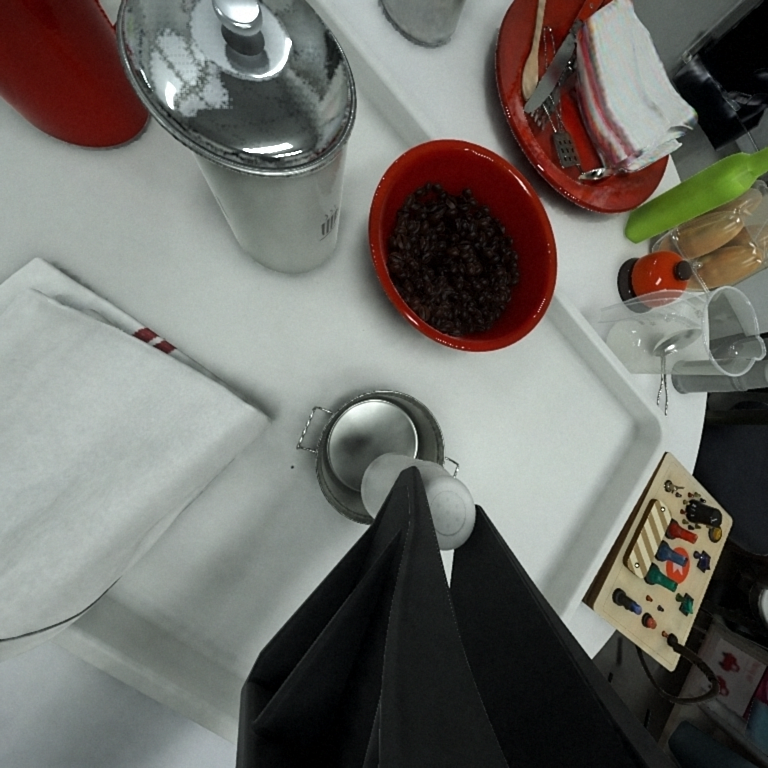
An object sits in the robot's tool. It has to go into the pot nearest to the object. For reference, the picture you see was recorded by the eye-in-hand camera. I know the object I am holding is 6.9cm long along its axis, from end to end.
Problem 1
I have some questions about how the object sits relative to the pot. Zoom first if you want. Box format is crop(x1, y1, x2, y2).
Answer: crop(190, 330, 470, 610)
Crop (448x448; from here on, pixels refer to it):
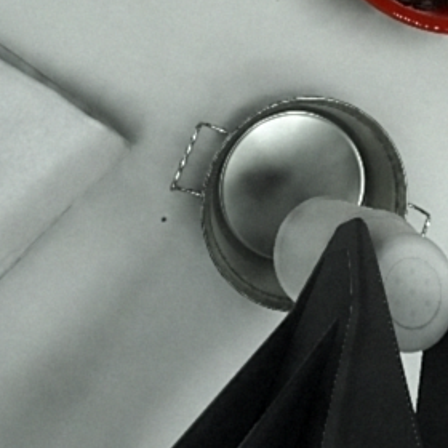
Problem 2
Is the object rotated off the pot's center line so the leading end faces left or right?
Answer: Left
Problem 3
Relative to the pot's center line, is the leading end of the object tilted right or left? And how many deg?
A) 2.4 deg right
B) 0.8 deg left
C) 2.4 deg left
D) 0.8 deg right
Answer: C
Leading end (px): (326, 251)
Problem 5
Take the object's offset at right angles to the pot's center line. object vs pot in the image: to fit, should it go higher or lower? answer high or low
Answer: high
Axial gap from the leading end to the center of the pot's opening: 16.1 mm
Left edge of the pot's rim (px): (204, 210)
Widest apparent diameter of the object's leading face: 115 px
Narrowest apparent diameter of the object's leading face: 101 px
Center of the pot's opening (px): (312, 203)
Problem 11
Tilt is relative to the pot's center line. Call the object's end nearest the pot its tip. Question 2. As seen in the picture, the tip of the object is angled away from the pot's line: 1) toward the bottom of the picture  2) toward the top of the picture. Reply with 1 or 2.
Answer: 1
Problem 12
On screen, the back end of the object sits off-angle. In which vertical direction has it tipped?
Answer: Up
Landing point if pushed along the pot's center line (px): (316, 238)
